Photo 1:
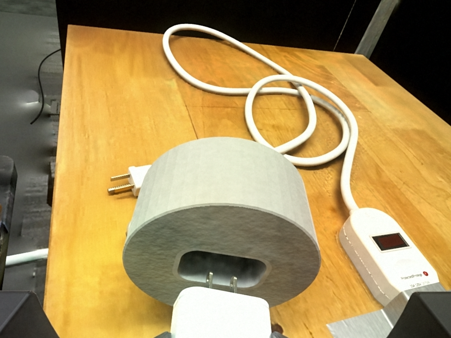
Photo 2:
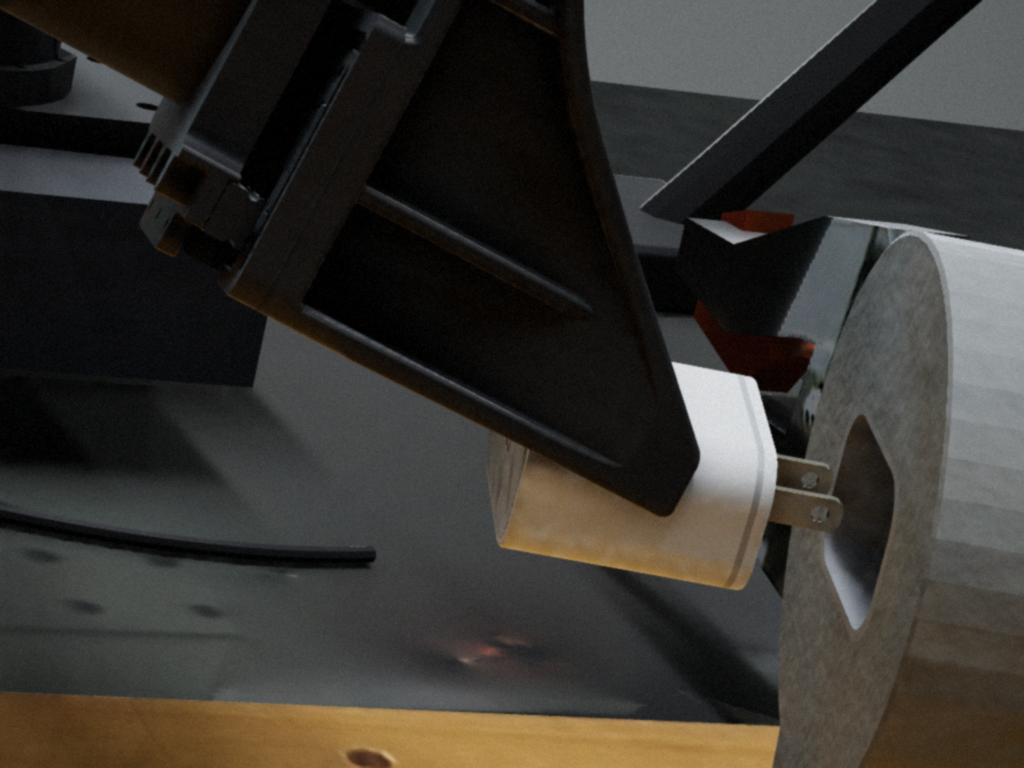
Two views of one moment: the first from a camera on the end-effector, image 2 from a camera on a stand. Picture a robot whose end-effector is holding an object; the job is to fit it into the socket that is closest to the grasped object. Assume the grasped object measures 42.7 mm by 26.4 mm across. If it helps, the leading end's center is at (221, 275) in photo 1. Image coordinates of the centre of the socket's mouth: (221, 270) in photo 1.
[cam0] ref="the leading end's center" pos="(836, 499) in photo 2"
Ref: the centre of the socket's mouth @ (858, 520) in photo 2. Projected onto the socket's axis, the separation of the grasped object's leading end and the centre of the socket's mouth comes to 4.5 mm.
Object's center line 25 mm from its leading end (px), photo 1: (220, 324)
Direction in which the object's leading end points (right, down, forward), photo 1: [0.00, -0.66, 0.75]
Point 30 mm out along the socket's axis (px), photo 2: (690, 490)
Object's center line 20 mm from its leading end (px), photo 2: (725, 478)
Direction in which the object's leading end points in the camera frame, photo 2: [0.97, 0.18, 0.16]
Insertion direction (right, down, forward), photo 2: [0.97, 0.18, 0.15]
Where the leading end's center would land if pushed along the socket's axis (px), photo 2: (861, 503)
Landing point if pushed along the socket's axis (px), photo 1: (221, 267)
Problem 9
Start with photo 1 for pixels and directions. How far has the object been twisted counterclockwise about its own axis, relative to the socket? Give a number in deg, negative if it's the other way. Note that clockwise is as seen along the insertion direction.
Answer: -6
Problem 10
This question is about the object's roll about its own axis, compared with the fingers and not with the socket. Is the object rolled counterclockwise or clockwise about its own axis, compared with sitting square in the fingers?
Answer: Clockwise
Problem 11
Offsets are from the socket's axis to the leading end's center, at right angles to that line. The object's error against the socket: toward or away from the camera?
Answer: Toward
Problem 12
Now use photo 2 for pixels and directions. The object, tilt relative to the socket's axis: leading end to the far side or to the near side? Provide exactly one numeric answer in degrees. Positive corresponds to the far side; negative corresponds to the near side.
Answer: 1
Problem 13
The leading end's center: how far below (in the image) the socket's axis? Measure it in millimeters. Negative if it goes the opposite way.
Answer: -2.9
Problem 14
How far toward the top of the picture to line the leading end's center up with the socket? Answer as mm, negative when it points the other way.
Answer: -2.9
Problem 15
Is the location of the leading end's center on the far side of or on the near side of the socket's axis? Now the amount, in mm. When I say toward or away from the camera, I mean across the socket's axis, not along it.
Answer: Near side, 0.3 mm
